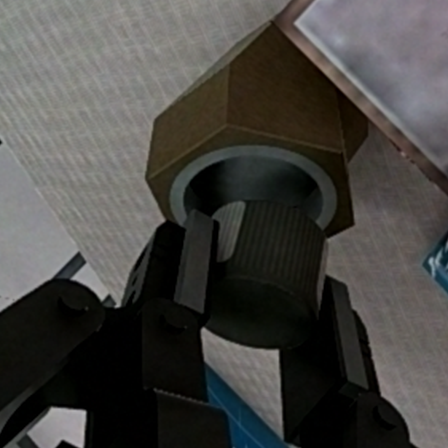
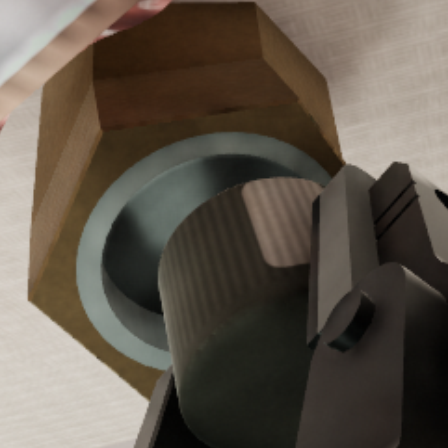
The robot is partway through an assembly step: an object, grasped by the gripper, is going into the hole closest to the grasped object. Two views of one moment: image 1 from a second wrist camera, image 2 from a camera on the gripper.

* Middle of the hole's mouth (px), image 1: (252, 204)
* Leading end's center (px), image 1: (267, 238)
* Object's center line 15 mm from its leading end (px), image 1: (256, 288)
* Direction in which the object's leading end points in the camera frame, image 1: [0.23, -0.73, 0.65]
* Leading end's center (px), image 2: (264, 260)
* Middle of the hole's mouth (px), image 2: (222, 260)
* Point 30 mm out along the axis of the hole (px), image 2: (270, 382)
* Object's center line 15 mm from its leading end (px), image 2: (290, 334)
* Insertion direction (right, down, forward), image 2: [-0.36, -0.38, 0.85]
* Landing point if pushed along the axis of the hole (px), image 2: (253, 237)
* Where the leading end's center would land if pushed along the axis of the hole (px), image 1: (267, 215)
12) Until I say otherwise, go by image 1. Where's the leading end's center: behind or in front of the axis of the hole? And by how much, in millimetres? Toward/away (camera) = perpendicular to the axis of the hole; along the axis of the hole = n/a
4.4 mm behind
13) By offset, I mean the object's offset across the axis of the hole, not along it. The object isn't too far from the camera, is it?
Yes, it is.
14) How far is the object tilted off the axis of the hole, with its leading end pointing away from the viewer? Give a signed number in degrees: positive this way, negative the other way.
-1
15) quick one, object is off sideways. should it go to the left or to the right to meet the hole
to the left
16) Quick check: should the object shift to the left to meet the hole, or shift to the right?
It should shift to the left.
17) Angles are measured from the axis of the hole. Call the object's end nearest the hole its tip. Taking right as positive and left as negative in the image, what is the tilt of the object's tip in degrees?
11°
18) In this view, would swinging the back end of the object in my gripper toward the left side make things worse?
Yes
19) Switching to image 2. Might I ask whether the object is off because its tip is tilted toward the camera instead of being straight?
Yes
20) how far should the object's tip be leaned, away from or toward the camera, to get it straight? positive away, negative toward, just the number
+10°
